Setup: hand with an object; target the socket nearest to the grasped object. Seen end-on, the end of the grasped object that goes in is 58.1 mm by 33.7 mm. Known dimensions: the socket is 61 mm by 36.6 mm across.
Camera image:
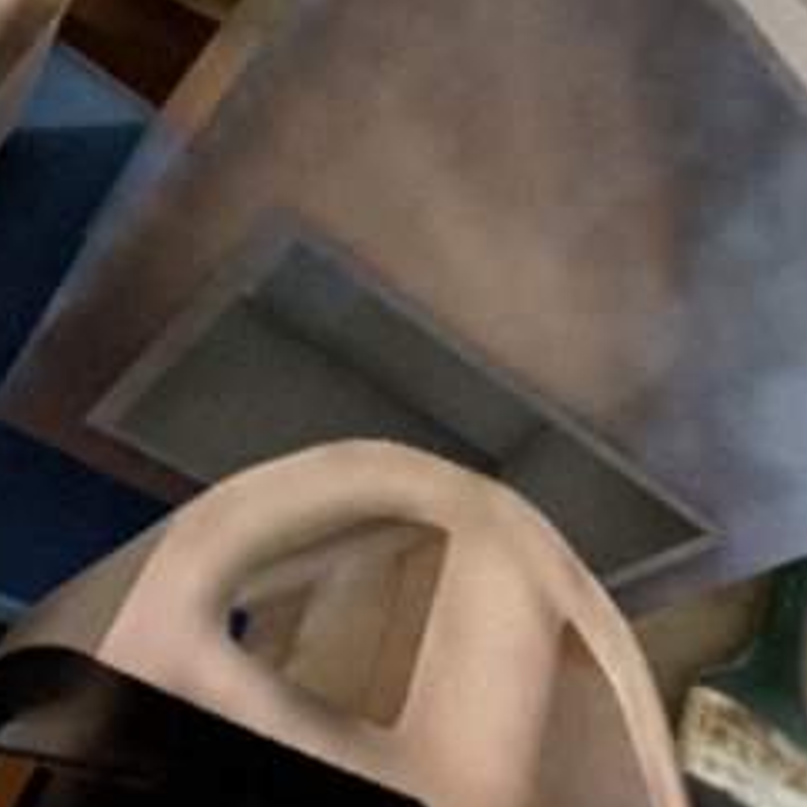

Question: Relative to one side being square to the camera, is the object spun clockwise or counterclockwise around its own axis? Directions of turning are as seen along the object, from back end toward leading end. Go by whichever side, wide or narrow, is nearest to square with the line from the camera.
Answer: Clockwise
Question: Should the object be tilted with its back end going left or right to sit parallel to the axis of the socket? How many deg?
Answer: Right, 9°
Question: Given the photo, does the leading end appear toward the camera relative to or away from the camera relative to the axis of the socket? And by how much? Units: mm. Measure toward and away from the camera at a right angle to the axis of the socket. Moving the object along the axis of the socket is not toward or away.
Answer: Toward, 1 mm
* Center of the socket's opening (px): (420, 481)
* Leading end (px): (413, 546)
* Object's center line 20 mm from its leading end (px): (358, 724)
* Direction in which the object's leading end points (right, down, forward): [0.24, -0.73, 0.64]
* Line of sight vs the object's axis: 59°
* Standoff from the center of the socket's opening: 9 mm
